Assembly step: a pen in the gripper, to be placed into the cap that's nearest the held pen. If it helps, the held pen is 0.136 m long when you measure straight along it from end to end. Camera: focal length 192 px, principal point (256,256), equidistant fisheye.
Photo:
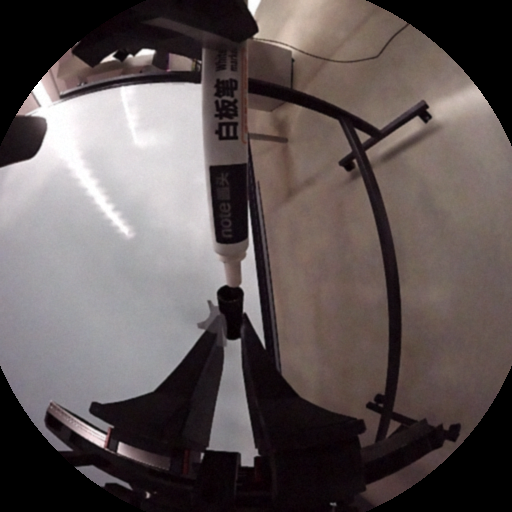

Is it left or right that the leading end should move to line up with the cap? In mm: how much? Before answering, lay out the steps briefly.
Leading end at (235,294), cap at (230,292)
Gap along the axis ≈ 3.3 mm
Pushed straight in, it lands at (235,299)
Its miss has a component of 4.9 px right
Scale that way ≈ 1.95 px/mm
Offset = 4.9 / 1.95 = 2.5 mm
Answer: Left, 2.5 mm
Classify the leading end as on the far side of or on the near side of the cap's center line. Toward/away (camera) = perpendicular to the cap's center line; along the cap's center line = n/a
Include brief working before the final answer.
Leading end at (235,294), cap at (230,292)
Gap along the axis ≈ 3.3 mm
Pushed straight in, it lands at (235,299)
Its miss has a component of 6.2 px to the near side
Scale that way ≈ 1.34 px/mm
Offset = 6.2 / 1.34 = 4.6 mm
Answer: Near side
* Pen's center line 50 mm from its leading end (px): (227,190)
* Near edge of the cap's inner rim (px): (230,300)
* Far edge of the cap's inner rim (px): (230,285)
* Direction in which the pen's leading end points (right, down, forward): [0.00, 0.85, 0.53]
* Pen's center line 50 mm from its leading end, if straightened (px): (235,190)
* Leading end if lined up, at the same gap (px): (230,288)
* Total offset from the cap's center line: 5.3 mm
